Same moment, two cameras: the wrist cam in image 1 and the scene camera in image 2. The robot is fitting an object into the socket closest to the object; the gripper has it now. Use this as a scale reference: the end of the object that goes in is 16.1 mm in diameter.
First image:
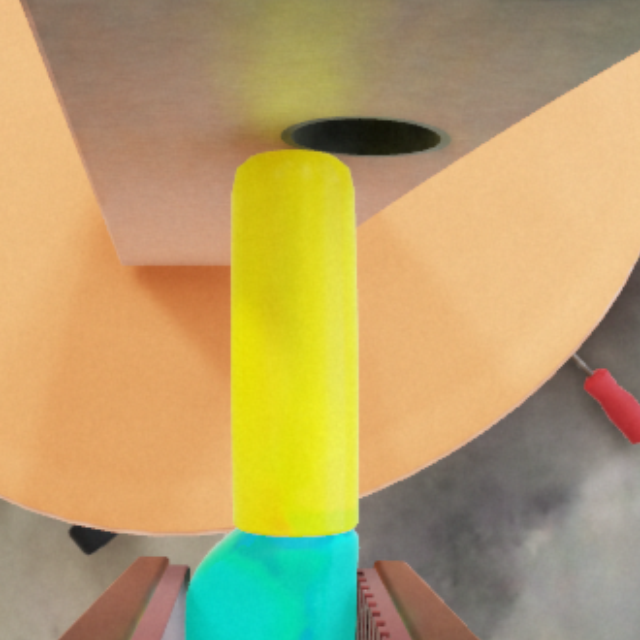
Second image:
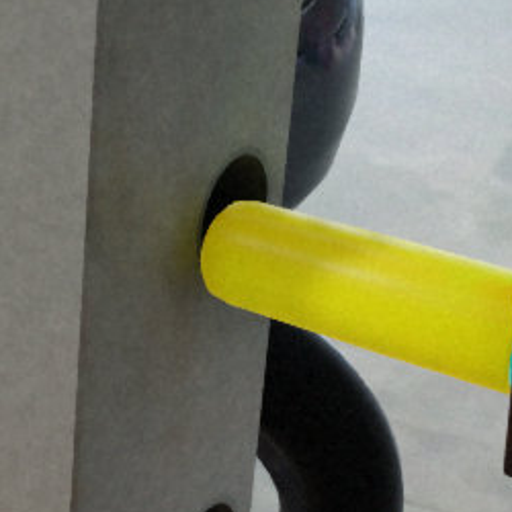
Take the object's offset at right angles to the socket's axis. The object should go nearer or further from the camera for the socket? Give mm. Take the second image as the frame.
Further, 7.8 mm.
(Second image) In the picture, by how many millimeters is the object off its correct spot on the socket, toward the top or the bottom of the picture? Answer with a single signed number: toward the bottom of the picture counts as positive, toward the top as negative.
+5.0 mm
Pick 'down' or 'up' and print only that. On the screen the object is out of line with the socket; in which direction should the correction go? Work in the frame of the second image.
up
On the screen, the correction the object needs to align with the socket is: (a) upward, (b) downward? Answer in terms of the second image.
(a) upward
